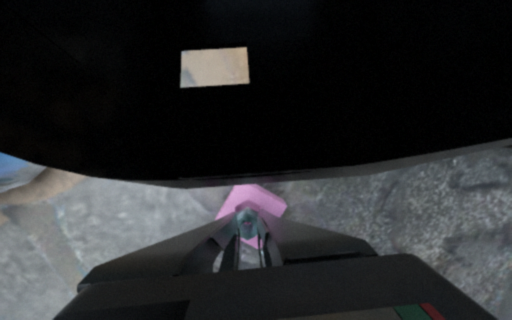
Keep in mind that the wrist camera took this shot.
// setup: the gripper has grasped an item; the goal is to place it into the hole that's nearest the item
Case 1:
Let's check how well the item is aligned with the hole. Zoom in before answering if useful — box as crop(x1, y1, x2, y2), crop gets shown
crop(200, 170, 300, 270)
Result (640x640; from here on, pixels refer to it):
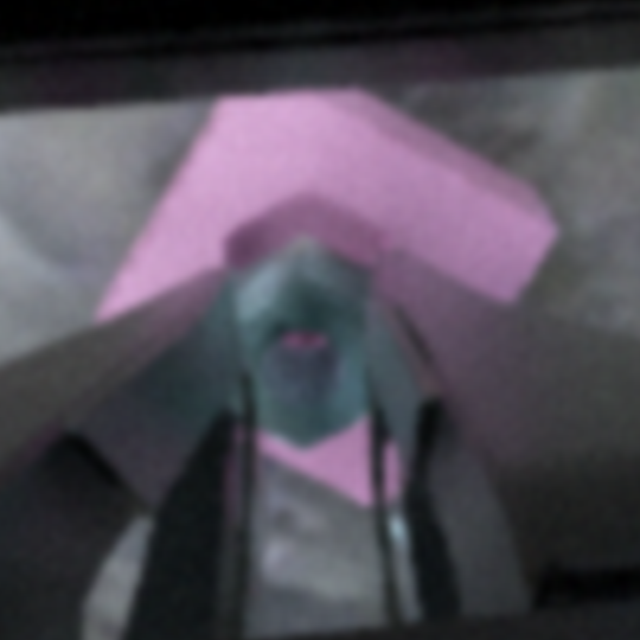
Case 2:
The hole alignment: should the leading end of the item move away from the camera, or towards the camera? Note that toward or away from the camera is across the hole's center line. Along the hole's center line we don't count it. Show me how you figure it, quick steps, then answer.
Leading end at x=305, y=312, hole at x=306, y=282
Gap along the axis ≈ 14.6 mm
Pushed straight in, it lands at x=306, y=256
Its miss has a component of 25.7 px towards the camera
Scale that way ≈ 7.99 px/mm
Offset = 25.7 / 7.99 = 3.2 mm
So: away
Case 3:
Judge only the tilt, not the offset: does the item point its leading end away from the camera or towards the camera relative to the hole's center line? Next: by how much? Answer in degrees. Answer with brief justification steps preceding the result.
Leading end at x=305, y=312
10 mm back along its center line: x=303, y=364
If it were straight, that would be at x=304, y=360
The difference has a component of 4.4 px away from the camera
At about 9.74 px/mm, that's 4.4 / 9.74 = 0.5 mm
Its back end leans asin(0.5 / 10) = 3° that way, so its leading end points towards the camera
So: towards, 3°
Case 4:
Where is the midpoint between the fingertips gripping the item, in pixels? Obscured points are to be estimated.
x=303, y=321
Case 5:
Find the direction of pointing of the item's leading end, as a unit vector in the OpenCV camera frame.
[-0.03, -0.16, 0.99]
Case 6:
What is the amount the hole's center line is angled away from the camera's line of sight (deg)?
24°
